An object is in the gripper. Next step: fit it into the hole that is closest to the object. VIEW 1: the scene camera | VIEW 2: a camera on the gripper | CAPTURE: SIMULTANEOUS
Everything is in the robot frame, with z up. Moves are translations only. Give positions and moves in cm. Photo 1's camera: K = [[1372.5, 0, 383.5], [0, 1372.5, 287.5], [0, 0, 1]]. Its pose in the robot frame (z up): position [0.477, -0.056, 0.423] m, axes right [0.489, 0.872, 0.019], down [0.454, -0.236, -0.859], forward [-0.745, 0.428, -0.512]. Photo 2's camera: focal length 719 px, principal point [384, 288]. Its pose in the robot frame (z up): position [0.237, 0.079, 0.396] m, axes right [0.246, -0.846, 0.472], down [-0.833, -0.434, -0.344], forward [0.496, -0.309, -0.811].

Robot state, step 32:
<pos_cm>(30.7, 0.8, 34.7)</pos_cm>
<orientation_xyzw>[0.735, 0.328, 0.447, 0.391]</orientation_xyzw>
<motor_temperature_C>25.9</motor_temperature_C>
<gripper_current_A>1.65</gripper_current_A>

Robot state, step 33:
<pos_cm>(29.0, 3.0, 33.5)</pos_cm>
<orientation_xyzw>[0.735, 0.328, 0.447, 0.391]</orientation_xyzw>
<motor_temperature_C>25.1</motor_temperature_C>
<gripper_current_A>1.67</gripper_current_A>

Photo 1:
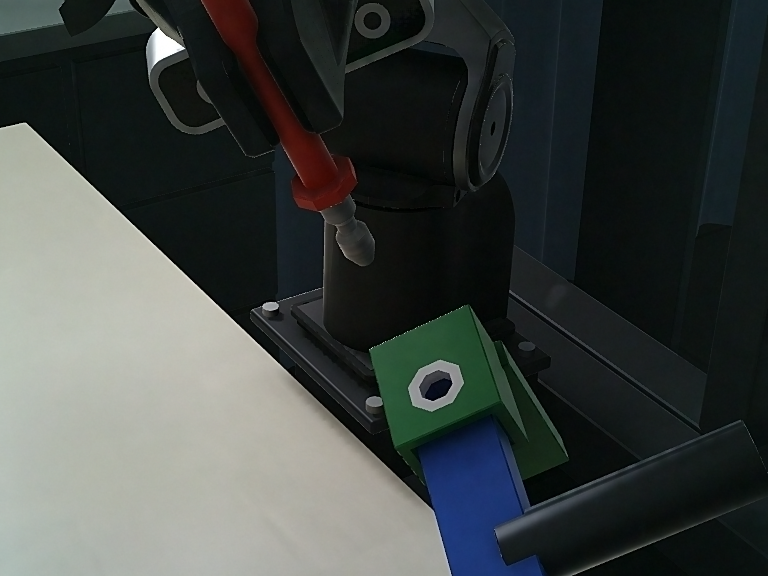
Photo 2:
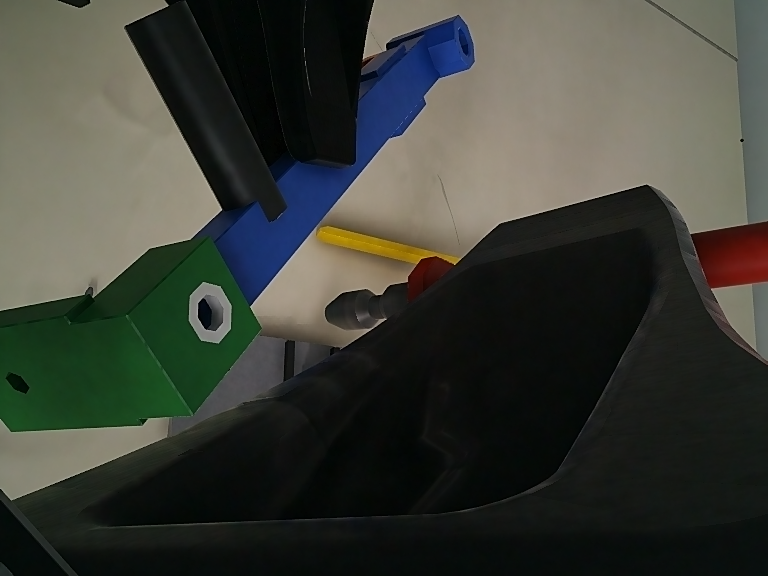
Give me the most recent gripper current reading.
1.67 A
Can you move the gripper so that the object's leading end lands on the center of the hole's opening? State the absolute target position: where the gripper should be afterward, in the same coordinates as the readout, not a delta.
(29.4, 4.3, 30.6)
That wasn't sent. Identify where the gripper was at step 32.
(30.7, 0.8, 34.7)
